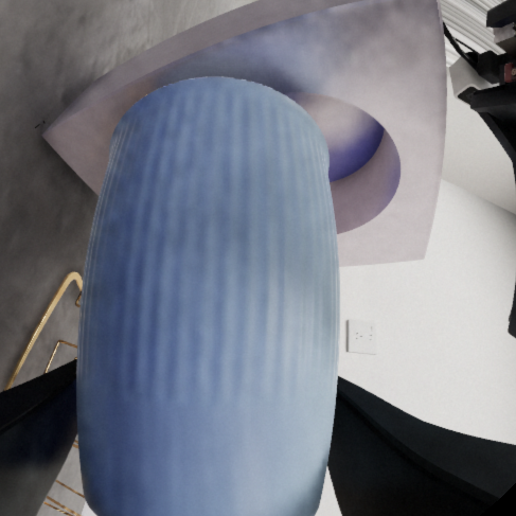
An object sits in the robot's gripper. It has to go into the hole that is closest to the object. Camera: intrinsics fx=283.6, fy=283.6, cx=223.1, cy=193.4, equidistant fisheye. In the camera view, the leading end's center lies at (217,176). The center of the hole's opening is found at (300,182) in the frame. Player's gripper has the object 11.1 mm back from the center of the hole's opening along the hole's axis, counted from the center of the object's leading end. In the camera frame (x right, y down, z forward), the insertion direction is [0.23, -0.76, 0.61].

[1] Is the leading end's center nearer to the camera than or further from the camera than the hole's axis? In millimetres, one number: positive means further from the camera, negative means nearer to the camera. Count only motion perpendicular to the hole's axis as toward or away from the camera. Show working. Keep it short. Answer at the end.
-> Leading end at (217,176), hole at (300,182)
Gap along the axis ≈ 11.1 mm
Pushed straight in, it lands at (224,156)
Its miss has a component of 10.4 px nearer to the camera
Scale that way ≈ 1.69 px/mm
Offset = 10.4 / 1.69 = 6.2 mm
Answer: -6.2
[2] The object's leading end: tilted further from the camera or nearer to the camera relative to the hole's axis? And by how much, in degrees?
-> 1° further
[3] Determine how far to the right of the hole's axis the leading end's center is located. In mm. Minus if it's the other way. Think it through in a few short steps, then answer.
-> Leading end at (217,176), hole at (300,182)
Gap along the axis ≈ 11.1 mm
Pushed straight in, it lands at (224,156)
Its miss has a component of 79.8 px to the left
Scale that way ≈ 2.42 px/mm
Offset = 79.8 / 2.42 = 33.0 mm
Answer: -33.0
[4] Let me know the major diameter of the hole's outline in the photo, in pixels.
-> 199
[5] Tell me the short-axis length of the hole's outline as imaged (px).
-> 144
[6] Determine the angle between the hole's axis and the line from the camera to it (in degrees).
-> 47
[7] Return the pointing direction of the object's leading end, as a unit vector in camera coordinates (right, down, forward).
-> [0.03, -0.77, 0.64]
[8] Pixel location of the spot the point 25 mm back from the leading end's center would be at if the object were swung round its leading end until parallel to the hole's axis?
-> (199,230)
